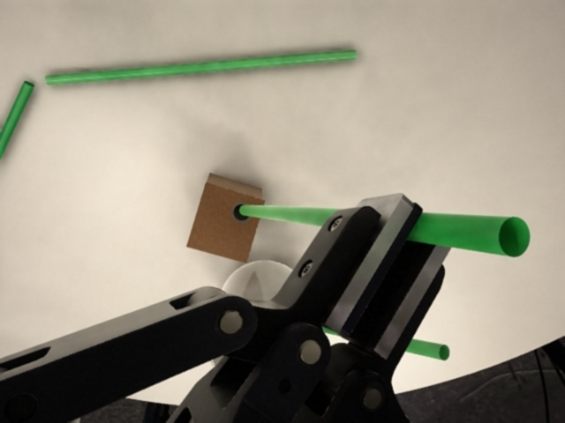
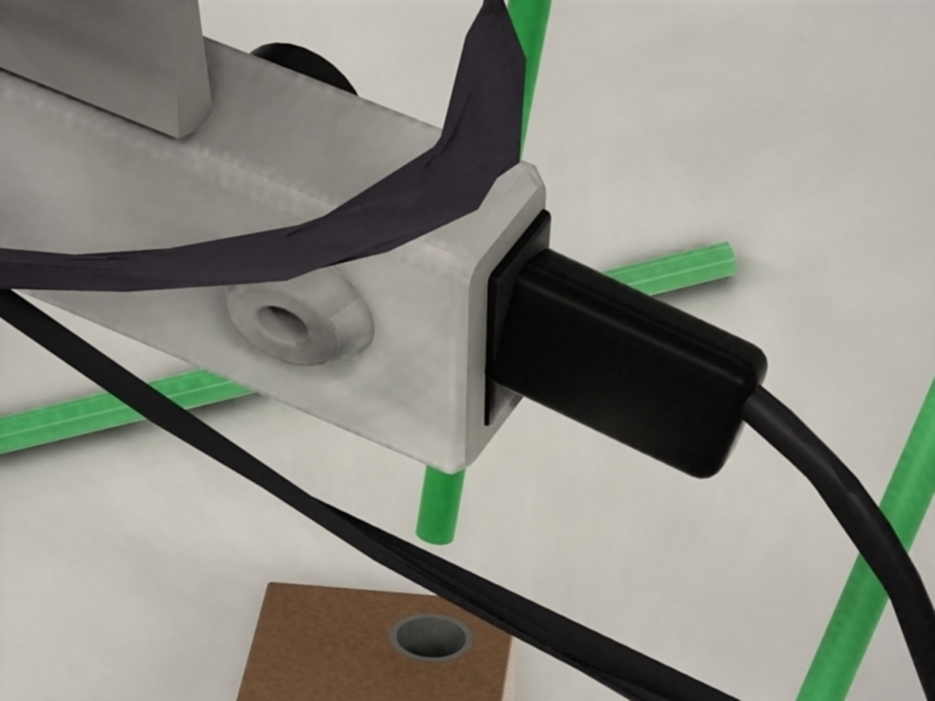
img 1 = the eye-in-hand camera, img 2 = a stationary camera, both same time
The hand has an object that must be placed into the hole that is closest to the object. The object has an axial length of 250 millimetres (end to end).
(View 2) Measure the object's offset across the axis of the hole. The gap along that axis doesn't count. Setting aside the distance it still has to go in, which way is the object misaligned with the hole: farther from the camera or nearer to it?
Farther
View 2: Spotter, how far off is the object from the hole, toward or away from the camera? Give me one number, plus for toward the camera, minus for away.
-2.3 mm
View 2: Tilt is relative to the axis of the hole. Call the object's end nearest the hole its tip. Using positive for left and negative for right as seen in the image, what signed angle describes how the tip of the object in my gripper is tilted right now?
8°
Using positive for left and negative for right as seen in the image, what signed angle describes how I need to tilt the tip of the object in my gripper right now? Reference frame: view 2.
-8°
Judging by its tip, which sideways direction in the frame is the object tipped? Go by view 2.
Left
